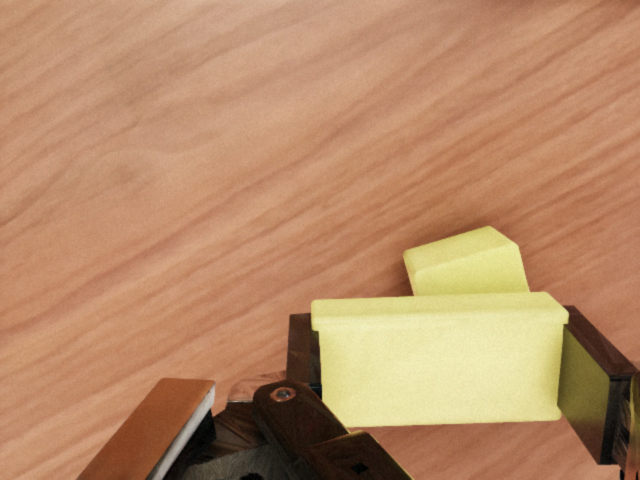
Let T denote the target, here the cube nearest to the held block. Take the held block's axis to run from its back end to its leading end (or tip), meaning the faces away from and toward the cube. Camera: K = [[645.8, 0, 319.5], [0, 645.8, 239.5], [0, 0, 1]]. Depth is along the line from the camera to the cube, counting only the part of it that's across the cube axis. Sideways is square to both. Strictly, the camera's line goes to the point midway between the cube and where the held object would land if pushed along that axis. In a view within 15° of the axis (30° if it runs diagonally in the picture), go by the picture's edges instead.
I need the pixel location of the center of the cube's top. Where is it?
(477, 308)

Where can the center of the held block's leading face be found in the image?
(428, 346)

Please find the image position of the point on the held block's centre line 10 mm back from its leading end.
(435, 363)

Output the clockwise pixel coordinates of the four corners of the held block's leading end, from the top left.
(310, 297), (547, 290), (541, 393), (314, 400)

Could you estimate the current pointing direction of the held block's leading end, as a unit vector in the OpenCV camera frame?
[-0.02, -0.25, 0.97]

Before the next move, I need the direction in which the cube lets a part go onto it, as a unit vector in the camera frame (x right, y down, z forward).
[0.05, -0.18, 0.98]

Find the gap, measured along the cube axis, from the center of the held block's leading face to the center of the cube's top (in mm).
6.5 mm

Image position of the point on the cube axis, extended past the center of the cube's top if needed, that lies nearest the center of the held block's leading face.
(482, 315)

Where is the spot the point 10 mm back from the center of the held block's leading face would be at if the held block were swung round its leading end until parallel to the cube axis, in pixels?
(433, 360)

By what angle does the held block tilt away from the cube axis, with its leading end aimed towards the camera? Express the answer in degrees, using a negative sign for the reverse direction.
5

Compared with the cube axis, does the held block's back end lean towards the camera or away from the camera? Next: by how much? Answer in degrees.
away, 5°

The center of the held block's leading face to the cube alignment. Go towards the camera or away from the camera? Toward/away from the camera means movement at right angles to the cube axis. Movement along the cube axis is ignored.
towards

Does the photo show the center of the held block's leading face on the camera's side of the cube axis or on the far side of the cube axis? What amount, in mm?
far side, 1.3 mm

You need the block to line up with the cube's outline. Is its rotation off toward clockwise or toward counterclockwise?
It's off toward clockwise.

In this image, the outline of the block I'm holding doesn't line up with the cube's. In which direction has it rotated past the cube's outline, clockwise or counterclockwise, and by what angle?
Clockwise, 16°.

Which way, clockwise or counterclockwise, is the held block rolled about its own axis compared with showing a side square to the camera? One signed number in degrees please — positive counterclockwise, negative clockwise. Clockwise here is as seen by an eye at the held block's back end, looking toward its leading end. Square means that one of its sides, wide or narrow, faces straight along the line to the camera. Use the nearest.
-22
